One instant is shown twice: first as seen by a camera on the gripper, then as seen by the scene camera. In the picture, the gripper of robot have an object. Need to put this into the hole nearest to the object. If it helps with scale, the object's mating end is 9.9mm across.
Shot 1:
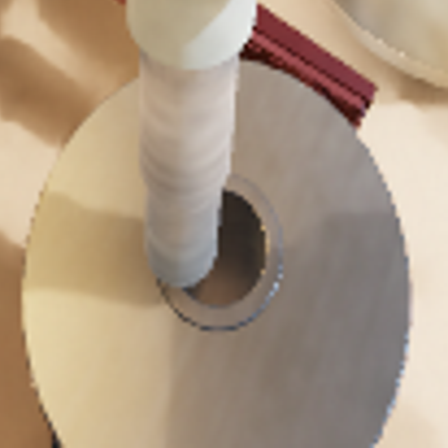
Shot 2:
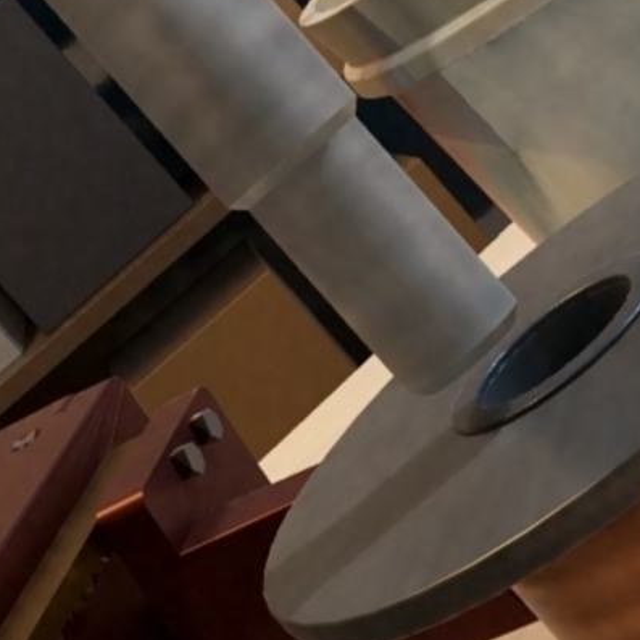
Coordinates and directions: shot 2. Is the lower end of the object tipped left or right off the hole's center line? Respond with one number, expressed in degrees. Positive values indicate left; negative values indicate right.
0
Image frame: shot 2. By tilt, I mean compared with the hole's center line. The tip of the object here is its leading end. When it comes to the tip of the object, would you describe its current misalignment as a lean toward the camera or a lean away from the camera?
Toward
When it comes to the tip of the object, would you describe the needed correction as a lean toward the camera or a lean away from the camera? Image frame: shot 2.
Away
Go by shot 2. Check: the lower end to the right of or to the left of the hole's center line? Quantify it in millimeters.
left, 5.0 mm
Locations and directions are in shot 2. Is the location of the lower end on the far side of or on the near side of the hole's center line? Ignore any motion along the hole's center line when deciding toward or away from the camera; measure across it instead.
near side
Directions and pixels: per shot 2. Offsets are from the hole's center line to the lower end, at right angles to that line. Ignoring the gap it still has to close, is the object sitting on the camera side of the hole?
Yes
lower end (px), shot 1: (180, 249)
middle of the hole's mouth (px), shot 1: (218, 244)
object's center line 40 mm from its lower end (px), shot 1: (189, 41)
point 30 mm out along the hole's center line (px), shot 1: (226, 129)
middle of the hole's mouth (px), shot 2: (552, 340)
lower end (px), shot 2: (471, 357)
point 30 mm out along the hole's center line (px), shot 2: (276, 20)
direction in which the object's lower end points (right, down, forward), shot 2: [0.66, 0.75, -0.01]
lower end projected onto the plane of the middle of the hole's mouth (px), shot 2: (504, 394)
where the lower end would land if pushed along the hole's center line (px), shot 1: (180, 260)
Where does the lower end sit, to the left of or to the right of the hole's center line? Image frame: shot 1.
left
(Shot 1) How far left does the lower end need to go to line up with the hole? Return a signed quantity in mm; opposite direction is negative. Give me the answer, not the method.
-5.3
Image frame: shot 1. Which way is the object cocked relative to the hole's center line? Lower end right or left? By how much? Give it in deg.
0°
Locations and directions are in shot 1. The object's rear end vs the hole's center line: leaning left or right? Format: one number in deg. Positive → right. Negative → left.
0
